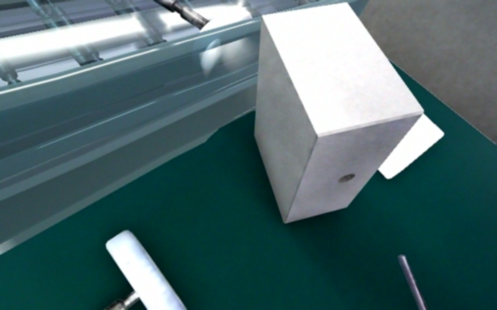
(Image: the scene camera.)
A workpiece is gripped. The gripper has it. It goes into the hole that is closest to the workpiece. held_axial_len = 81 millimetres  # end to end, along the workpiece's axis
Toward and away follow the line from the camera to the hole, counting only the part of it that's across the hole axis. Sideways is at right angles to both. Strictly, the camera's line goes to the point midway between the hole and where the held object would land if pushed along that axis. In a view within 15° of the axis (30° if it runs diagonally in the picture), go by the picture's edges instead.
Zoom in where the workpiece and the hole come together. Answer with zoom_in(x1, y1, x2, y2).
zoom_in(257, 70, 497, 310)
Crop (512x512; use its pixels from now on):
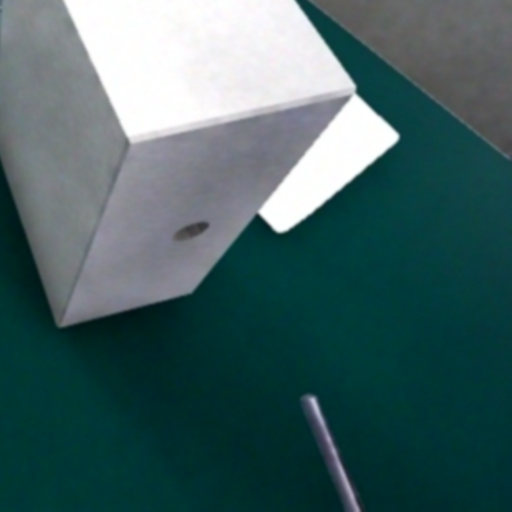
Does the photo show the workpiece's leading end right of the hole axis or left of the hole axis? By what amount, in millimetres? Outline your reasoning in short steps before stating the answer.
Leading end at (306, 395), hole at (190, 231)
Gap along the axis ≈ 28.6 mm
Pushed straight in, it lands at (216, 218)
Its miss has a component of 29.4 px right
Scale that way ≈ 6.41 px/mm
Offset = 29.4 / 6.41 = 4.6 mm
Answer: right, 4.6 mm
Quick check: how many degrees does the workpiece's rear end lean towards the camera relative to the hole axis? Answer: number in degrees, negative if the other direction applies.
-11
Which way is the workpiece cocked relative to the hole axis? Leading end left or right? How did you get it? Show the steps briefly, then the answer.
Leading end at (306, 395)
10 mm back along its center line: (338, 470)
If it were straight, that would be at (345, 470)
The difference has a component of 5.9 px left
At about 7.95 px/mm, that's 5.9 / 7.95 = 0.7 mm
Its rear end leans asin(0.7 / 10) = 4° that way, so its leading end points right
Answer: right
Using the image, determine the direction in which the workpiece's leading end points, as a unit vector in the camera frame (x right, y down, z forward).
[-0.27, -0.91, 0.30]
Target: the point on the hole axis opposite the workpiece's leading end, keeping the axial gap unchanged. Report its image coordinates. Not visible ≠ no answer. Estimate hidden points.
(274, 406)
